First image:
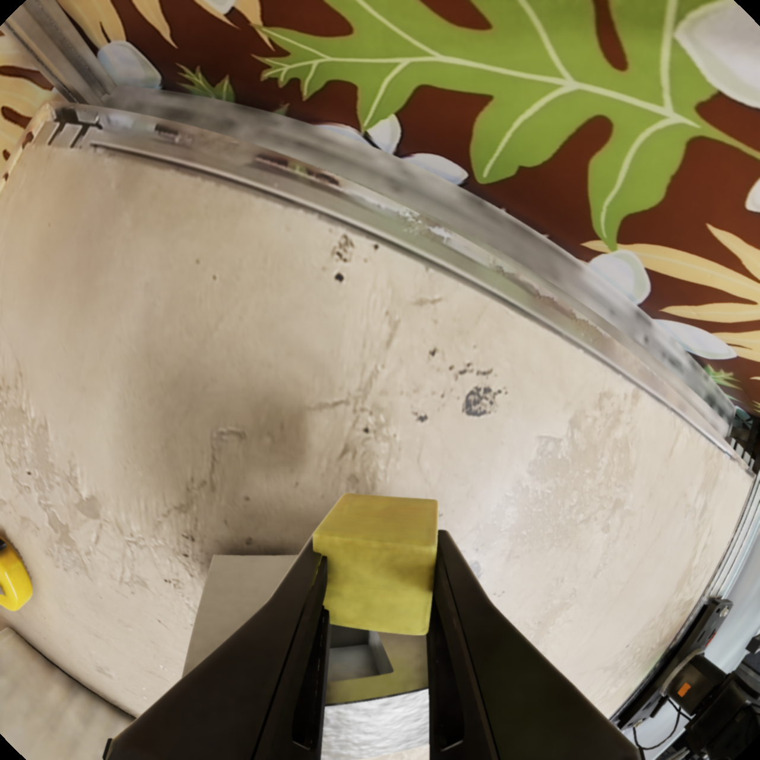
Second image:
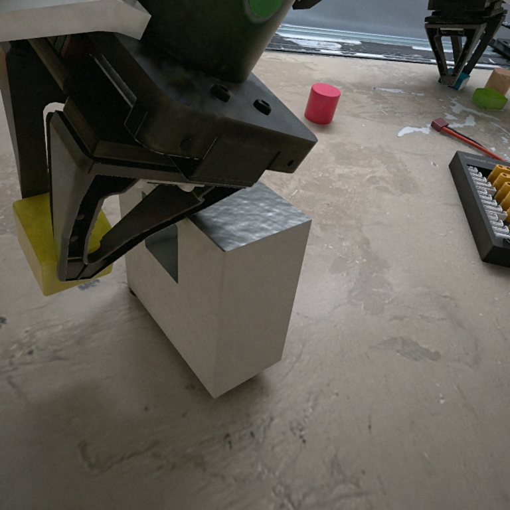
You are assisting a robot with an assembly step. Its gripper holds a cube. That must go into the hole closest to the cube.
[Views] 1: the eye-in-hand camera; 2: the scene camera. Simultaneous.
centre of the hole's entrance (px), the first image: (333, 645)
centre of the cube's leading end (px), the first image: (380, 600)
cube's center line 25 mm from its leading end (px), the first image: (382, 530)
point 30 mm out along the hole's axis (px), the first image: (330, 576)
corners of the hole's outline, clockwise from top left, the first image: (282, 619), (369, 612), (394, 672), (288, 684)
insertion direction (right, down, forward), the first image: [-0.03, 1.00, 0.06]
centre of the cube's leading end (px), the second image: (100, 229)
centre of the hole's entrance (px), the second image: (159, 237)
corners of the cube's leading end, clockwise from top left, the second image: (88, 181), (119, 240), (112, 273), (84, 220)
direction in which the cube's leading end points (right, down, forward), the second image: [0.78, -0.33, 0.53]
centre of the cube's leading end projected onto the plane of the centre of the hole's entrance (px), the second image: (144, 216)
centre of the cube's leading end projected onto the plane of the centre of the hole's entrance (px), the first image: (378, 645)
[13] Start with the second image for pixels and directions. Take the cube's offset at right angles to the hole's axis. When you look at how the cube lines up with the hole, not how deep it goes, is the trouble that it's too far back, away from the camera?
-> Yes
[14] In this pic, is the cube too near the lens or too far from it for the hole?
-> Too far
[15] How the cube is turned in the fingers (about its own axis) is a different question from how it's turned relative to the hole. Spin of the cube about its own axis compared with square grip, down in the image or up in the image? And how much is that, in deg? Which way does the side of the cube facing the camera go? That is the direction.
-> down, 10°
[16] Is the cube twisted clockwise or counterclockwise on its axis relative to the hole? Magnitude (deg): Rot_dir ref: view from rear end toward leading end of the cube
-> clockwise, 25°
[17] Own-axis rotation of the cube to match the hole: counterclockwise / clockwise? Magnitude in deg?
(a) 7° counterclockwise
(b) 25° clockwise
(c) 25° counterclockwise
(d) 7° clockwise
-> c
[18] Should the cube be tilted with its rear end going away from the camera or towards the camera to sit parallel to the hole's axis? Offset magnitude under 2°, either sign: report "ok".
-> ok
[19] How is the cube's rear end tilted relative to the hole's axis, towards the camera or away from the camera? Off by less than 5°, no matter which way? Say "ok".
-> ok
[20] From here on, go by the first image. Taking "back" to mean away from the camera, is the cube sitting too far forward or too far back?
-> too far back
